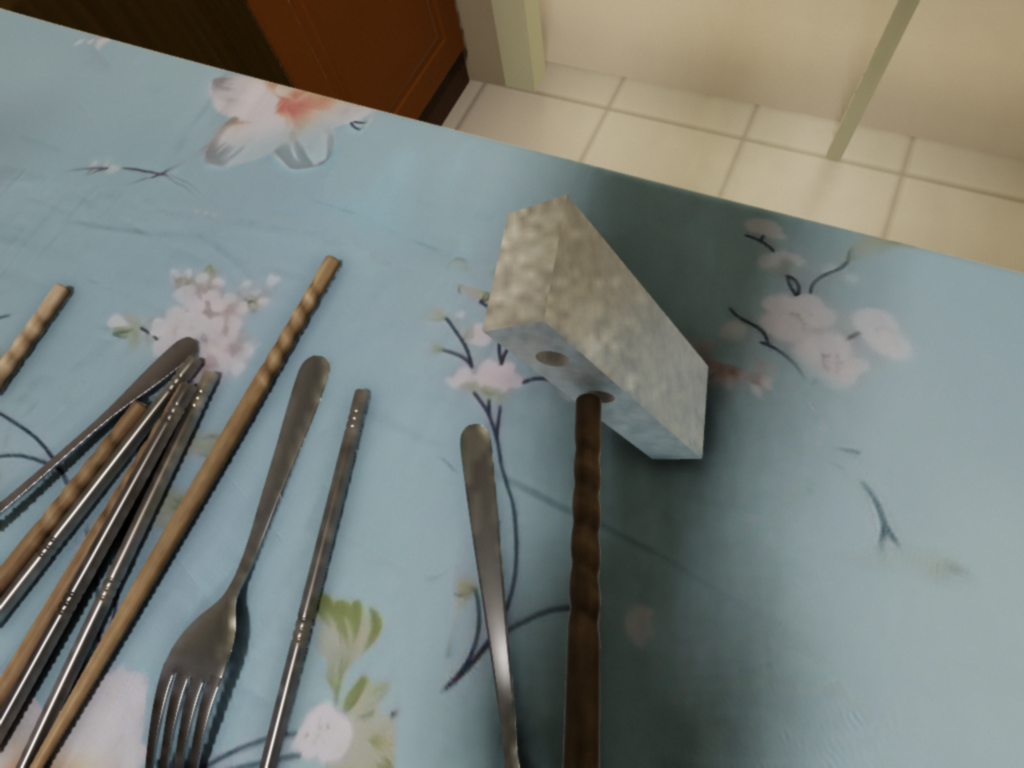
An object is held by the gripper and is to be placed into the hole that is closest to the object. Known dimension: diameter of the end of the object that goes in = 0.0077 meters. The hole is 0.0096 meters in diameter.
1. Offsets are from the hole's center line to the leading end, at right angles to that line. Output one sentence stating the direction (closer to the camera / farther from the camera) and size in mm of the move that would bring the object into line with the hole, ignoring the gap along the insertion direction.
Move it 6.1 mm farther from the camera.
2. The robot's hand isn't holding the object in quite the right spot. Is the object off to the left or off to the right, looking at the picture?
It's off to the left.
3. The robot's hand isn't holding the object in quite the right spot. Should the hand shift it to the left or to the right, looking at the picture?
It should shift it to the right.
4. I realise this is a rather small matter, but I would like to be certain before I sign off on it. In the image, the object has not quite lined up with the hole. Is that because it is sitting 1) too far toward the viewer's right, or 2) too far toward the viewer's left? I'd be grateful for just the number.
2
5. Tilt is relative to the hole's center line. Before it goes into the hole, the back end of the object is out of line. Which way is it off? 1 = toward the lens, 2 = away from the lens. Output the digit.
1
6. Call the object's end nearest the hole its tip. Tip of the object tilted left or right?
Left
